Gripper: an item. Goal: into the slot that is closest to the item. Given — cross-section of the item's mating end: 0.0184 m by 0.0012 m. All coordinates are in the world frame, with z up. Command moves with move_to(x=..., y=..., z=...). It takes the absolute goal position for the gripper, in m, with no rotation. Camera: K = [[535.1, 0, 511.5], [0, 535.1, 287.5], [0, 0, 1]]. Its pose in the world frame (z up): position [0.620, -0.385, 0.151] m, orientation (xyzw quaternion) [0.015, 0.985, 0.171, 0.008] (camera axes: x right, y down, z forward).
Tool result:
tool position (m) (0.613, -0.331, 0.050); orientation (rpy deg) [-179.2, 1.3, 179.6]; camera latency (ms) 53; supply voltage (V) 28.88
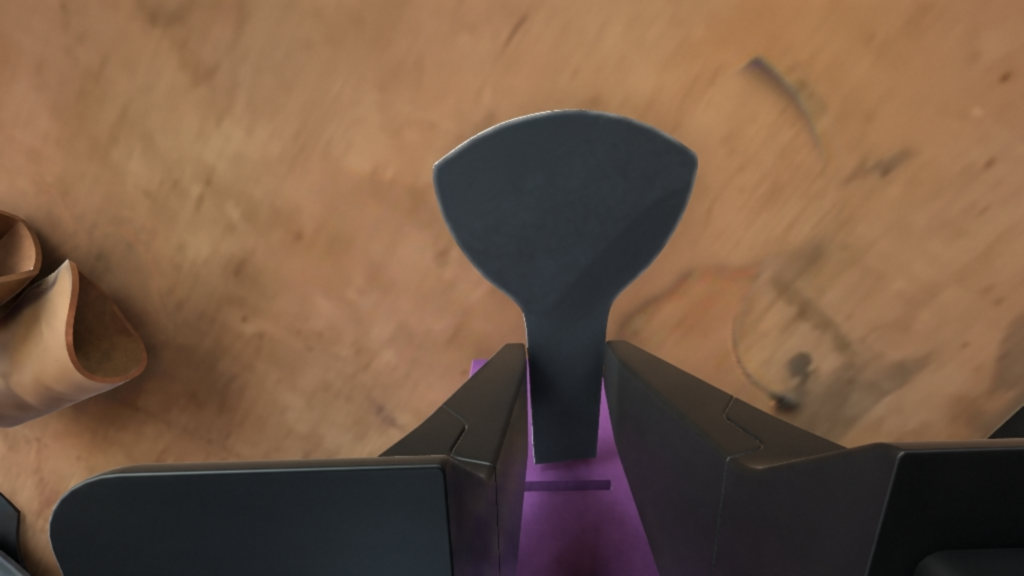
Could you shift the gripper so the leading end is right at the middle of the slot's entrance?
move_to(x=0.614, y=-0.329, z=0.056)
